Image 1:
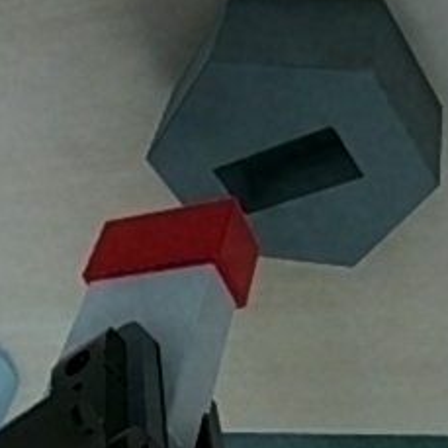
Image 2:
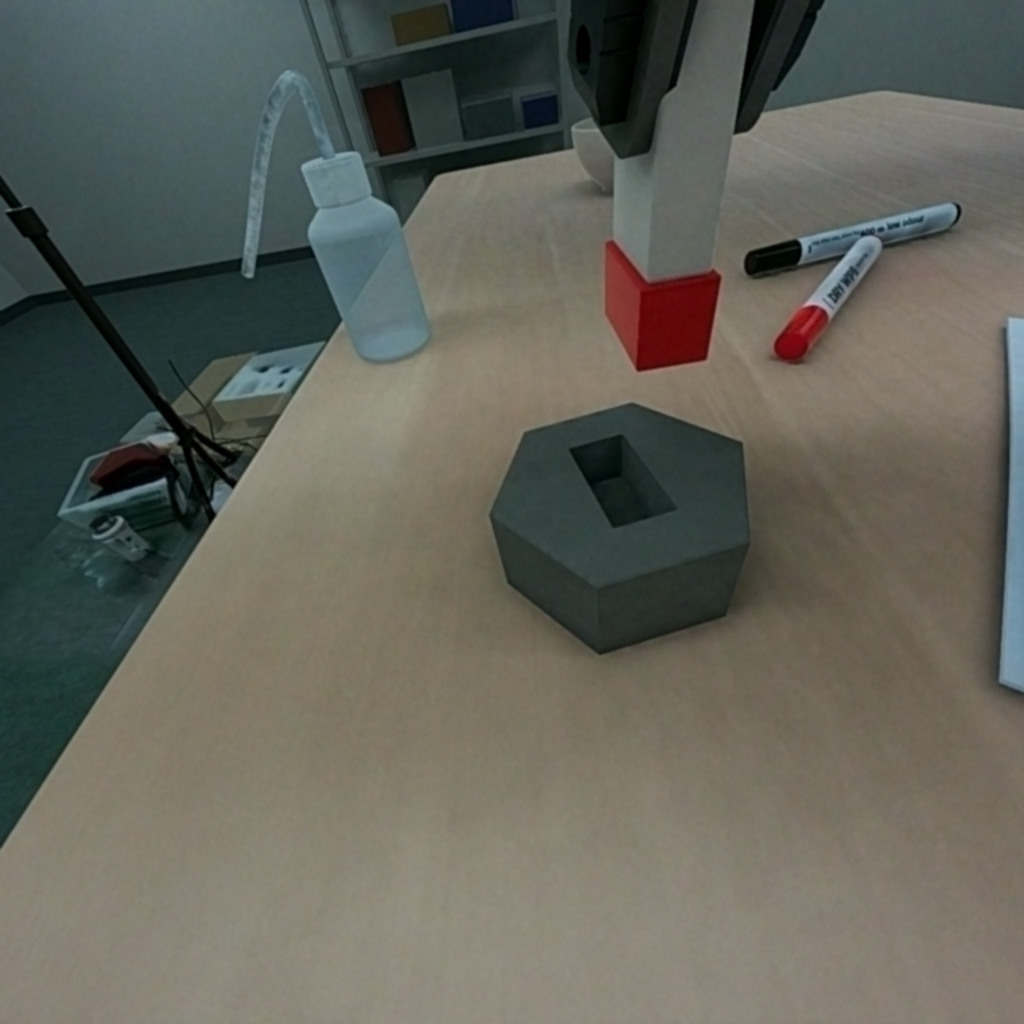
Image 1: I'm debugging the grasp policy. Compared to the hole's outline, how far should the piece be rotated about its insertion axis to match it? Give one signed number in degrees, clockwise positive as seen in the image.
-9°
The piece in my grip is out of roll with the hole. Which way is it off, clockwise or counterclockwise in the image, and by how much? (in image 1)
Clockwise, by 9°.
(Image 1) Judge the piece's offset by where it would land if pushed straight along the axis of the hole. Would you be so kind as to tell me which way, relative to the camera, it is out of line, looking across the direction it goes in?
Toward the camera
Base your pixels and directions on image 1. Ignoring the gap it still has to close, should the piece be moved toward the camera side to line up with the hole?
No
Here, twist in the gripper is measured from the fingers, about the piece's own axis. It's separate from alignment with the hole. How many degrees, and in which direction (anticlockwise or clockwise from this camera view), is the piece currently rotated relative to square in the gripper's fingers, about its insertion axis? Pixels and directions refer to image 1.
13°, clockwise
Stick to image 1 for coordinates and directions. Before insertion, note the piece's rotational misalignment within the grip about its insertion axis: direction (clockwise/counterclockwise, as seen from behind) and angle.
Clockwise, 13°
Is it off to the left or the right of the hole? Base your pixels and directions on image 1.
left
